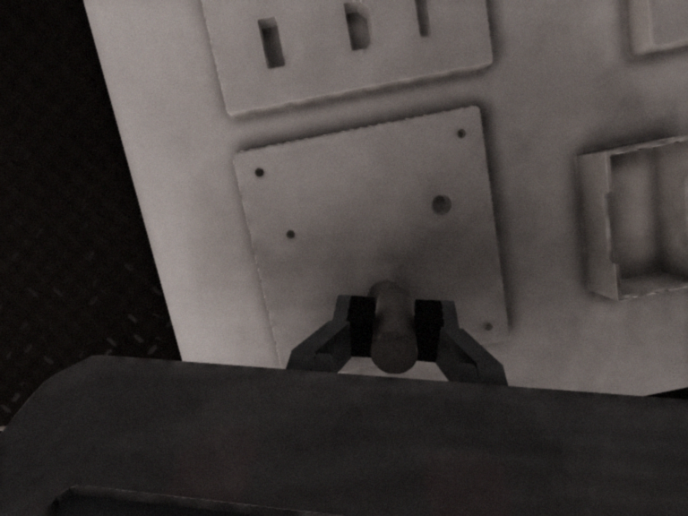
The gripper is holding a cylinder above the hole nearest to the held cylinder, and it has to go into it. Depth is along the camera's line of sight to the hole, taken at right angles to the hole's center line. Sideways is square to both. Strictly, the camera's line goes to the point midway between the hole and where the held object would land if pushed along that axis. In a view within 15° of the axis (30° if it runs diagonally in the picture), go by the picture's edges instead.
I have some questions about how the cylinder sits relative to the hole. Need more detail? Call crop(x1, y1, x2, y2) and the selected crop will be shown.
crop(340, 230, 470, 360)
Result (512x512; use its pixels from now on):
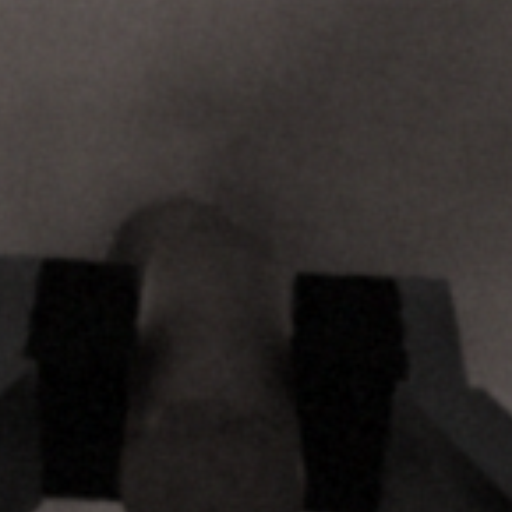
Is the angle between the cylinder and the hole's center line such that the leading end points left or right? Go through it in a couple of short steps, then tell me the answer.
Leading end at (213, 283)
30 mm back along its center line: (212, 391)
If it were straight, that would be at (263, 366)
The difference has a component of 57.0 px left
At about 10.35 px/mm, that's 57.0 / 10.35 = 5.5 mm
Its back end leans asin(5.5 / 30) = 11° that way, so its leading end points right
So: right
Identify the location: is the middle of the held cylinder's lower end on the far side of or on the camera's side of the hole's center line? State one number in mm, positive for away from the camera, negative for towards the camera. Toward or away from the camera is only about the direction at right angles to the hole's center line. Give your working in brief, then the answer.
Leading end at (213, 283), hole at (179, 266)
Gap along the axis ≈ 5.5 mm
Pushed straight in, it lands at (206, 271)
Its miss has a component of 16.6 px away from the camera
Scale that way ≈ 8.17 px/mm
Offset = 16.6 / 8.17 = 2.0 mm
So: +2.0
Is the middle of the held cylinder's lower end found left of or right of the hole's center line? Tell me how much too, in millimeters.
2.5 mm right
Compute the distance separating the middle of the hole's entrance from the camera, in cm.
19.2 cm
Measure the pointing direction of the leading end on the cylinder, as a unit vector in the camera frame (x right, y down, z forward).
[0.12, -0.25, 0.96]
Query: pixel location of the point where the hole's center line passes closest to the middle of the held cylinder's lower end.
(186, 279)
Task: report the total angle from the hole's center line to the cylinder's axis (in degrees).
11
